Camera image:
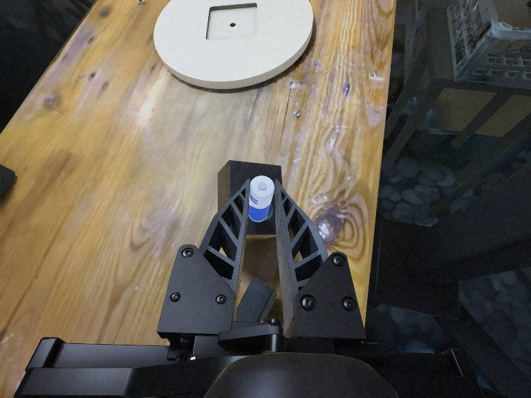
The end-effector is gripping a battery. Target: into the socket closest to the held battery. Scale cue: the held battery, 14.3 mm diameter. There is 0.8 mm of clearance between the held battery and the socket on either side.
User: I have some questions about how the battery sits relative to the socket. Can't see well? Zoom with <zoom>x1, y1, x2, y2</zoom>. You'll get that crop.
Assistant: <zoom>230, 160, 340, 270</zoom>
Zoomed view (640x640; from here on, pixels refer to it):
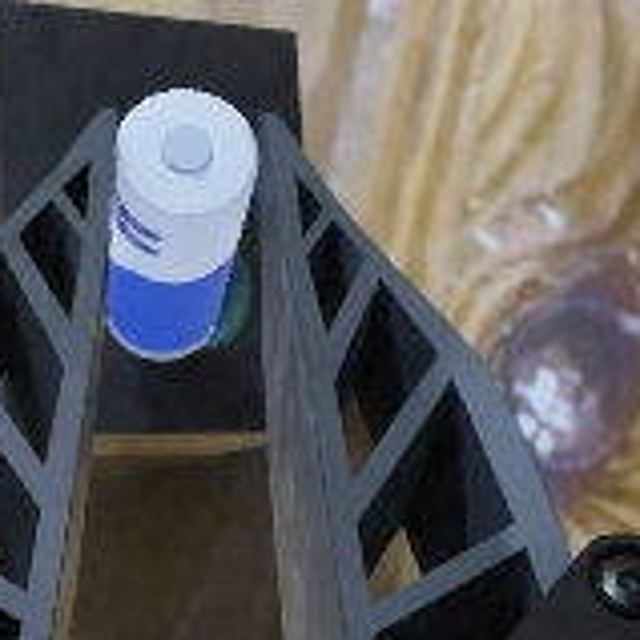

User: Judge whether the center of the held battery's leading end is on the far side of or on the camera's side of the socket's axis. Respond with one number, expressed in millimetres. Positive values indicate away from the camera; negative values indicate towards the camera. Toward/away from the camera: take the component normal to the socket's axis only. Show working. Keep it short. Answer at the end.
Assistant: Leading end at (161, 308), socket at (191, 287)
Gap along the axis ≈ 6.3 mm
Pushed straight in, it lands at (142, 316)
Its miss has a component of 55.7 px towards the camera
Scale that way ≈ 6.89 px/mm
Offset = 55.7 / 6.89 = 8.1 mm
=> -8.1

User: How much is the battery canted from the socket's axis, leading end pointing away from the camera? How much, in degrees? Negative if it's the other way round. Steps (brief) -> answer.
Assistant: Leading end at (161, 308)
30 mm back along its center line: (175, 221)
If it were straight, that would be at (266, 263)
The difference has a component of 58.7 px towards the camera
At about 8.08 px/mm, that's 58.7 / 8.08 = 7.3 mm
Its rear end leans asin(7.3 / 30) = 14° that way, so its leading end points away from the camera
=> +14

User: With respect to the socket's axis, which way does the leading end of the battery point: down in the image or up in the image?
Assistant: Down

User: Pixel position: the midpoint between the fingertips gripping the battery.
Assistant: (185, 164)

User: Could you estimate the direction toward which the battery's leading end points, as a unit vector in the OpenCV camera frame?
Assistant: [-0.08, 0.36, 0.93]
